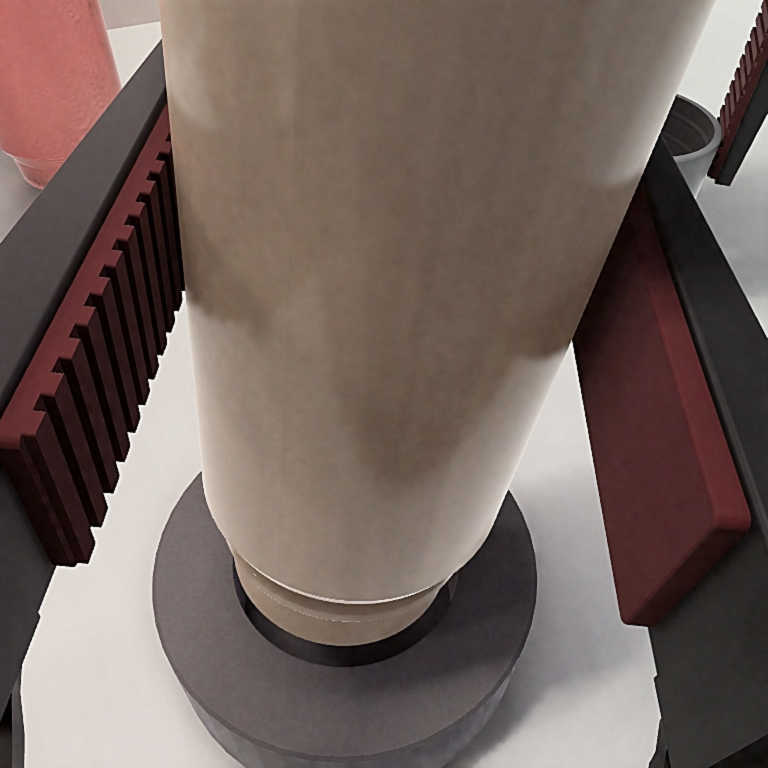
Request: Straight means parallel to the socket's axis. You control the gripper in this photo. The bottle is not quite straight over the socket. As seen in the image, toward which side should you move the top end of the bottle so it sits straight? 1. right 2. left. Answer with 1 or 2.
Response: 2
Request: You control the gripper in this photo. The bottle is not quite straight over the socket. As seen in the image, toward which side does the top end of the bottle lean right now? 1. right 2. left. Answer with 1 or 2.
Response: 1
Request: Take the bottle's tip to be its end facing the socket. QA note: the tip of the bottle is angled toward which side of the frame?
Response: Left
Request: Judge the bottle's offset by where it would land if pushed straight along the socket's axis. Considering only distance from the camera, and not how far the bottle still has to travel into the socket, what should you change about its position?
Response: Move it farther from the camera
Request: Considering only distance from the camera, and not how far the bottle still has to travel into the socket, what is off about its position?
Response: It is too close to the camera
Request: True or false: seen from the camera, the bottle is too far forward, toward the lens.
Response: True
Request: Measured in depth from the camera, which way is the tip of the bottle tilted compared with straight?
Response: Toward the camera
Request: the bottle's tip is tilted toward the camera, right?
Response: yes
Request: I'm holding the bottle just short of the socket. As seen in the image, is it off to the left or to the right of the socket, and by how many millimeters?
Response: To the left, 1 mm
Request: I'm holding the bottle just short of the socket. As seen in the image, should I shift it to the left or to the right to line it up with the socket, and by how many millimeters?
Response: To the right, 1 mm
